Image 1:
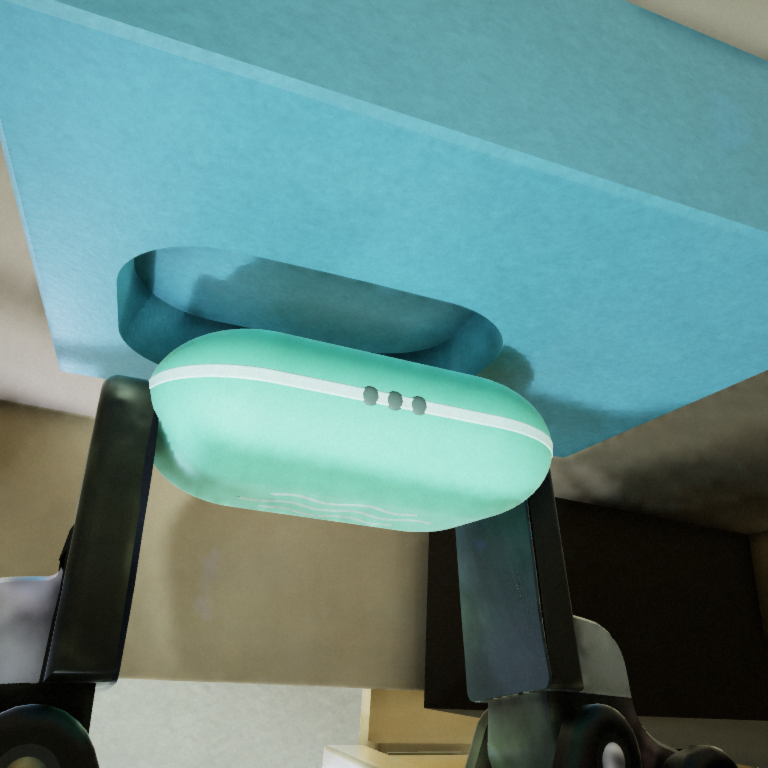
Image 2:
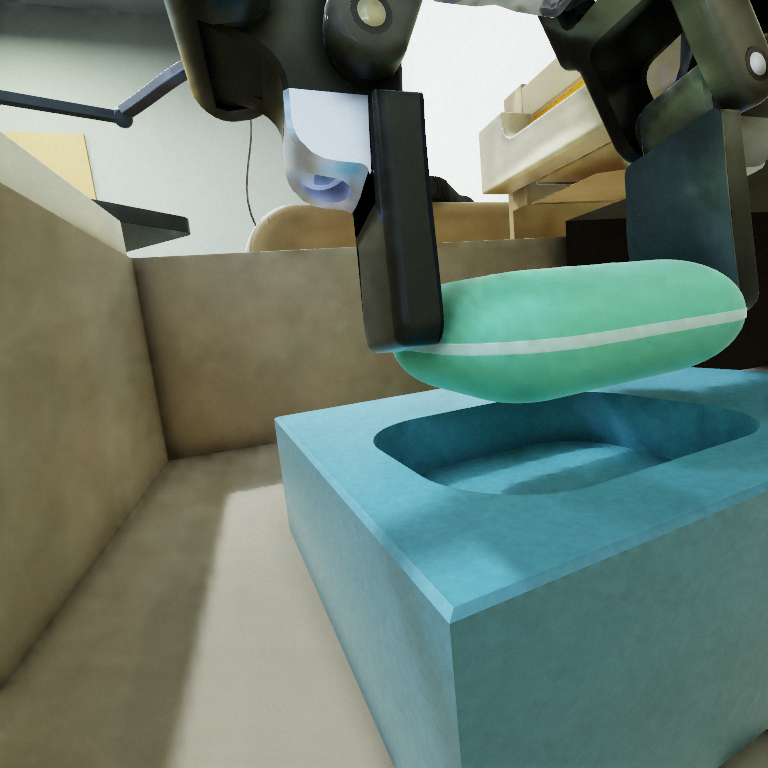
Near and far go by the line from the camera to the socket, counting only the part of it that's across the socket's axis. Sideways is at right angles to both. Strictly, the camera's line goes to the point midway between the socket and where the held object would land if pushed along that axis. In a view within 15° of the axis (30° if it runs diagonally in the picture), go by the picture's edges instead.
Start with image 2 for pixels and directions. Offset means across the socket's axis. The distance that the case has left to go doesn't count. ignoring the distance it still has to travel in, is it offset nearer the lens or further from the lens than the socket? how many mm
further from the lens, 8 mm

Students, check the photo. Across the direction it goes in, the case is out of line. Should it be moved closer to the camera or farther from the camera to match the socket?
Closer

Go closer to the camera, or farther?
Closer.

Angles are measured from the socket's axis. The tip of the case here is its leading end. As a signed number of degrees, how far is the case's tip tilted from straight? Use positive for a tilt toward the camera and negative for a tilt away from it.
-2°

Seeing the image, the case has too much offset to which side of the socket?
The right

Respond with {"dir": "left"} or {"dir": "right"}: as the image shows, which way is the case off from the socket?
{"dir": "right"}
